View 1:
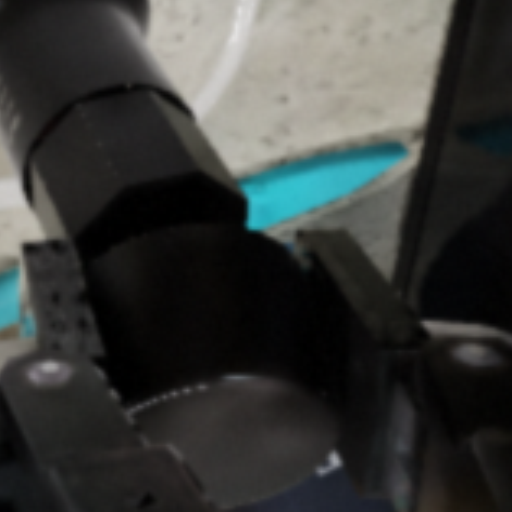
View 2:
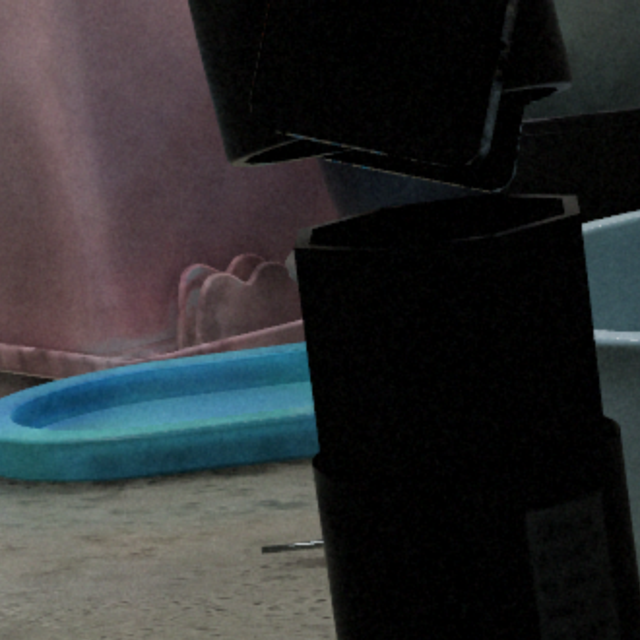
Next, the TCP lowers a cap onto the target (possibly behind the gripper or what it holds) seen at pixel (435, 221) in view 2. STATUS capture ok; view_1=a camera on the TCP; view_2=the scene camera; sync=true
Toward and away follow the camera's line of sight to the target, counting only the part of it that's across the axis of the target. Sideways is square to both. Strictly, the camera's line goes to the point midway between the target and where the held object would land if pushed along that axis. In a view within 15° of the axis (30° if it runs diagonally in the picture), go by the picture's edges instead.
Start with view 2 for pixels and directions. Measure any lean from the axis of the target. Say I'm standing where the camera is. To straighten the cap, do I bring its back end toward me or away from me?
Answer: Toward
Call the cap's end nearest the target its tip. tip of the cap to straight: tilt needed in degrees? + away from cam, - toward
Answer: +11.6°
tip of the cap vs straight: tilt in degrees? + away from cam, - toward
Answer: -11.6°
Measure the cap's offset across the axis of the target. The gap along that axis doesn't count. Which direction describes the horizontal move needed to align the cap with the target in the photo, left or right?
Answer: Right
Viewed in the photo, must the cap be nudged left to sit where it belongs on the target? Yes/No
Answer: No
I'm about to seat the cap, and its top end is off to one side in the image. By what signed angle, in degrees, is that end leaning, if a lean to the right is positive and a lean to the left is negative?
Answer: -5.8°
